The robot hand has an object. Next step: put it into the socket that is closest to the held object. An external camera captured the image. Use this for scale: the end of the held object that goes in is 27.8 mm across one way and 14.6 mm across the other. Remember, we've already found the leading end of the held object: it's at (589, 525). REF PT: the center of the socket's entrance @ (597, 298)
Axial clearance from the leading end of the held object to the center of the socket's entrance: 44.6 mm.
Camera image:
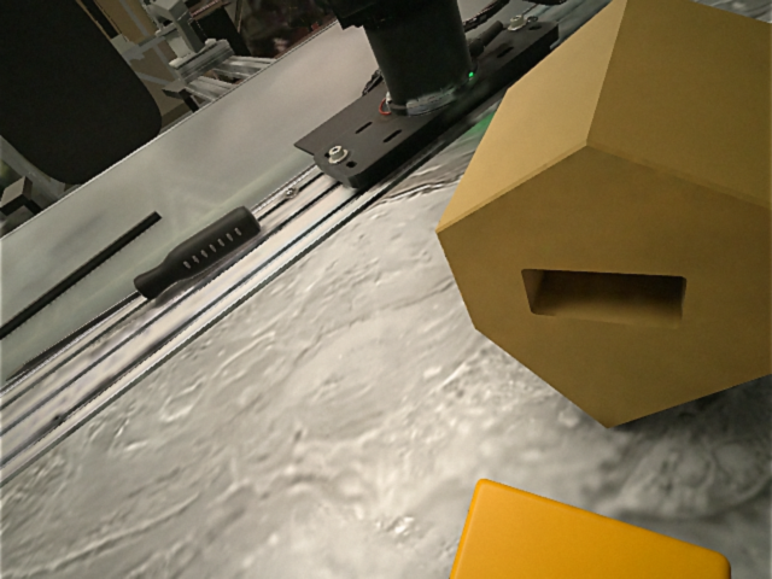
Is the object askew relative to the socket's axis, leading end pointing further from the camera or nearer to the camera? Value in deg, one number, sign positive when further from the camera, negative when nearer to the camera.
1
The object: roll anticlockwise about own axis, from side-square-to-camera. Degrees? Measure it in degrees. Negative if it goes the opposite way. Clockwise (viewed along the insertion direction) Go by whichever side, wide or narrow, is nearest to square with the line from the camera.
5
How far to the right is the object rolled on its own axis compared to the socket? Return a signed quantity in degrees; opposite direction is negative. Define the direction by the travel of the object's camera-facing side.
0
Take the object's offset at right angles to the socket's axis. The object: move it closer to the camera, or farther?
Farther
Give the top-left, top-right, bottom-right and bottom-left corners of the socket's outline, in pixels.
(520, 268), (687, 276), (680, 329), (531, 313)
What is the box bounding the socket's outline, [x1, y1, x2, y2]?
[520, 268, 687, 329]
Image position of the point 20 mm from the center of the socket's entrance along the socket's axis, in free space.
(580, 382)
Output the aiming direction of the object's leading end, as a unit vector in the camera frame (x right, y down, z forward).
[0.40, -0.75, 0.53]
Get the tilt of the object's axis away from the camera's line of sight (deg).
76°
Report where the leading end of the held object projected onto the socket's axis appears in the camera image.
(552, 523)
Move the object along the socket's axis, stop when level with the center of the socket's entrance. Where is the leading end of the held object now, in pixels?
(628, 277)
